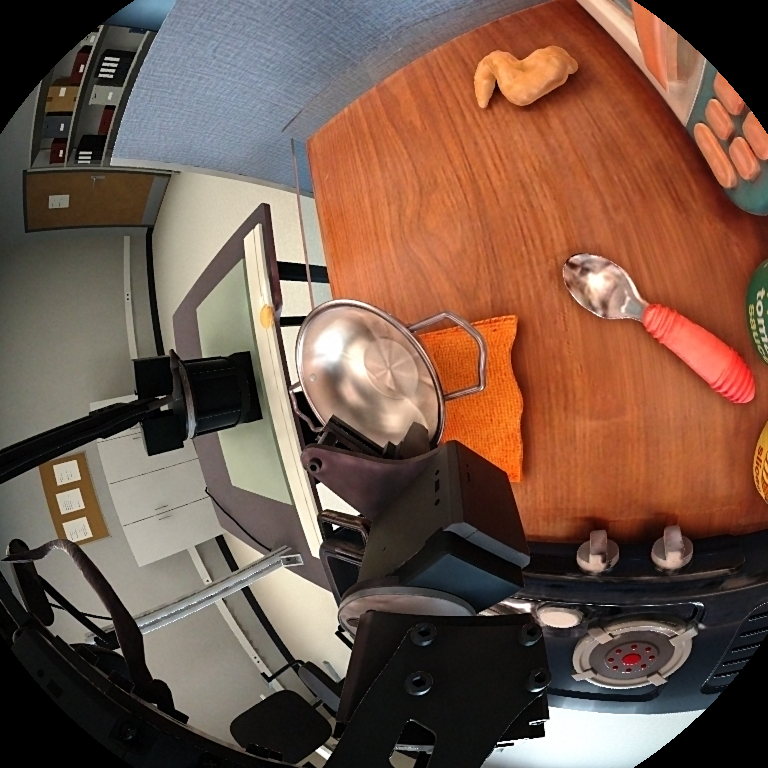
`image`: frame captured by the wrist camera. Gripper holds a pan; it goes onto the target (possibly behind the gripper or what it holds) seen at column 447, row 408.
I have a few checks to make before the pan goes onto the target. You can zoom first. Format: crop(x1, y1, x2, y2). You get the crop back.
crop(200, 140, 600, 540)
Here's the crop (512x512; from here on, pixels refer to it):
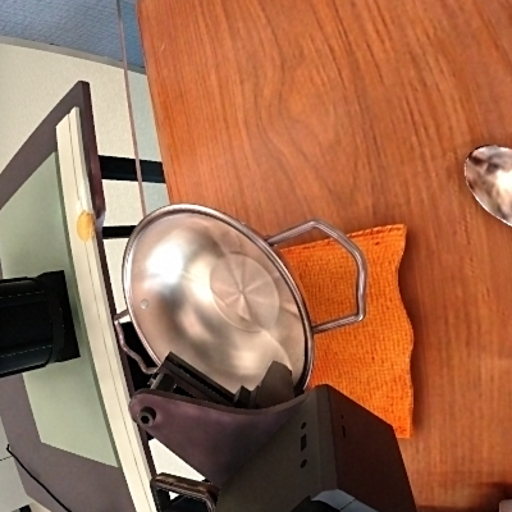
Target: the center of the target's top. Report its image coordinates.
x=316, y=343
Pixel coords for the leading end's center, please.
x=243, y=293
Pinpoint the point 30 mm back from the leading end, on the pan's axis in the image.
x=203, y=322
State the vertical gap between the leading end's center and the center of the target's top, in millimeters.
32.9 mm
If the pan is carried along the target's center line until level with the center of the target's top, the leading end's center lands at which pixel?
x=281, y=285
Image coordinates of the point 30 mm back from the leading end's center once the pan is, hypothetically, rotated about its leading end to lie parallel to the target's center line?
x=199, y=302
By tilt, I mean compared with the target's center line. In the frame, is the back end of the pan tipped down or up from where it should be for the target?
down
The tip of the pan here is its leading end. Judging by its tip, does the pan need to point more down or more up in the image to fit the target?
down
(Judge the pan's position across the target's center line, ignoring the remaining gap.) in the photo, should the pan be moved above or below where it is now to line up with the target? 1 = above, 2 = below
2
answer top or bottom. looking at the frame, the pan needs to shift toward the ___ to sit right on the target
bottom
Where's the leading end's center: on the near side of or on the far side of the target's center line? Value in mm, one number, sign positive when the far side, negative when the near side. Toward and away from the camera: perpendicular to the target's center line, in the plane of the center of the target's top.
9.5
